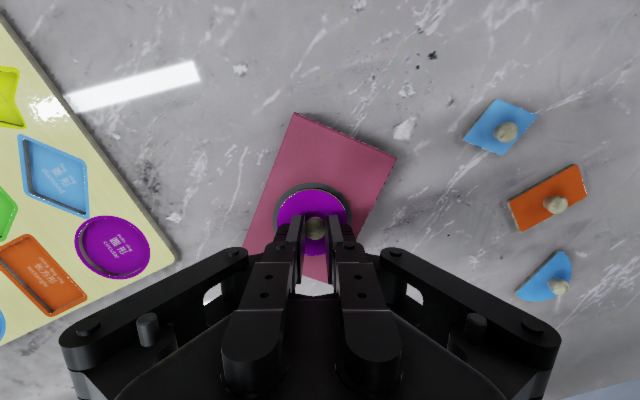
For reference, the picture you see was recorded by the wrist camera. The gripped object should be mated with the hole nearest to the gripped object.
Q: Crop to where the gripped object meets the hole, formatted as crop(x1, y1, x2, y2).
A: crop(230, 150, 360, 280)
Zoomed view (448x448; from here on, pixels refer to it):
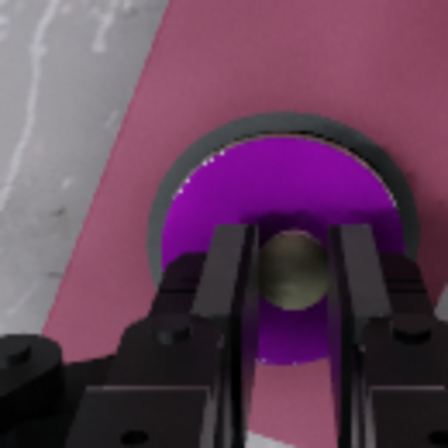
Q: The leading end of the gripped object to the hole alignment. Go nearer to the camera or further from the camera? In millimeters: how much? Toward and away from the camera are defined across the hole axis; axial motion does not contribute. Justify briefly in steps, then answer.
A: Leading end at [283, 247], hole at [284, 243]
Gap along the axis ≈ 5.1 mm
Pushed straight in, it lands at [282, 237]
Its miss has a component of 6.4 px nearer to the camera
Scale that way ≈ 5.13 px/mm
Offset = 6.4 / 5.13 = 1.2 mm
=> 1.2 mm further
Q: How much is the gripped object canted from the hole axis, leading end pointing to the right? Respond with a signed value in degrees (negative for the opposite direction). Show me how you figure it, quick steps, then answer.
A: Leading end at [283, 247]
10 mm back along its center line: [282, 269]
If it were straight, that would be at [285, 270]
The difference has a component of 3.1 px to the left
At about 6.02 px/mm, that's 3.1 / 6.02 = 0.5 mm
Its back end leans asin(0.5 / 10) = 3° that way, so its leading end points to the right
=> 3
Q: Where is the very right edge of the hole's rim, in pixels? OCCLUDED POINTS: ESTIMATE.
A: [402, 233]
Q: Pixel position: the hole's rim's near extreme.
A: [274, 129]
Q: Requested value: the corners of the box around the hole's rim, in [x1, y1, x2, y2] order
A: [165, 129, 401, 349]
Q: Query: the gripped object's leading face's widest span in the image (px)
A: 239
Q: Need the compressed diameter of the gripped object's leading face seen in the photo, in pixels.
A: 222
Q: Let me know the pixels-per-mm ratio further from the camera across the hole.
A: 5.1
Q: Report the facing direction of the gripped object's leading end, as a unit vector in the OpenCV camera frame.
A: [-0.01, -0.29, 0.96]
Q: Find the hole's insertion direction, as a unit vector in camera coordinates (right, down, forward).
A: [-0.06, -0.31, 0.95]
